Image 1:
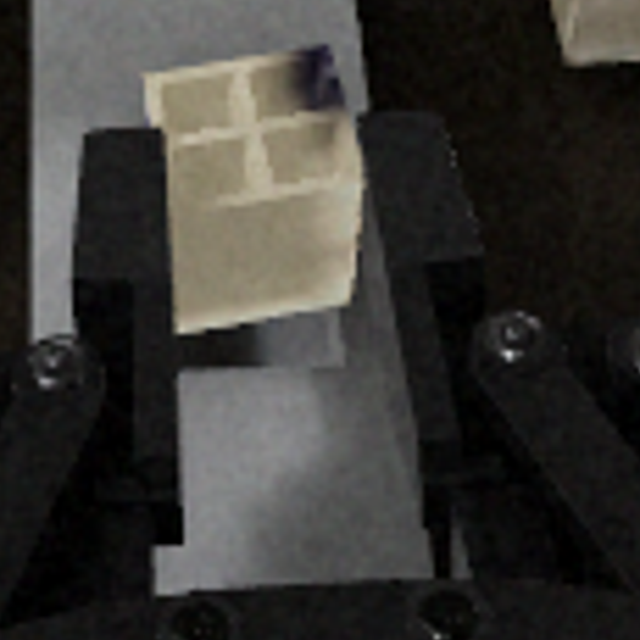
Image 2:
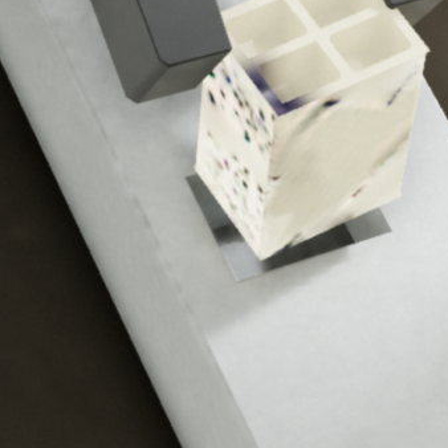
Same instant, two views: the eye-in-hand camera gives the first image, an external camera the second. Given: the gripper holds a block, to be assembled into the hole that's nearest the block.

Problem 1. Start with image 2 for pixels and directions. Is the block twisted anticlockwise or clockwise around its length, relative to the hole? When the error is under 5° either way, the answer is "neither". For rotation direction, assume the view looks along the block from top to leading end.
anticlockwise

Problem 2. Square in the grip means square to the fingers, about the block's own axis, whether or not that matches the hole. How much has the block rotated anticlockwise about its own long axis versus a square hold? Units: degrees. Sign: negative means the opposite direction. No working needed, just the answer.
9

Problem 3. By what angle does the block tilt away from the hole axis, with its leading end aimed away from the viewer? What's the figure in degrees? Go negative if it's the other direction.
-1

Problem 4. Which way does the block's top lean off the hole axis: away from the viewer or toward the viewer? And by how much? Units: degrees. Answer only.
1° away

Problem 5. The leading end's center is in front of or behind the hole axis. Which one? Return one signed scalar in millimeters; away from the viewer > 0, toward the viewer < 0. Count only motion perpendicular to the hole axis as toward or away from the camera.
-1.4
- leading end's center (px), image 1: (247, 250)
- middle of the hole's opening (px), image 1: (245, 295)
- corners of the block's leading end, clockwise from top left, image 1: (147, 200), (317, 169), (352, 302), (173, 335)
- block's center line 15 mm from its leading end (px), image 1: (250, 176)
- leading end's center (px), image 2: (297, 181)
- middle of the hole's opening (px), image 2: (288, 204)
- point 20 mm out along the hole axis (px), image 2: (303, 91)
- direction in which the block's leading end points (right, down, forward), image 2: [-0.14, 0.56, 0.82]
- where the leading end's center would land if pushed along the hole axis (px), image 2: (293, 216)
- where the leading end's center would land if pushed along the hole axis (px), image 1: (245, 280)
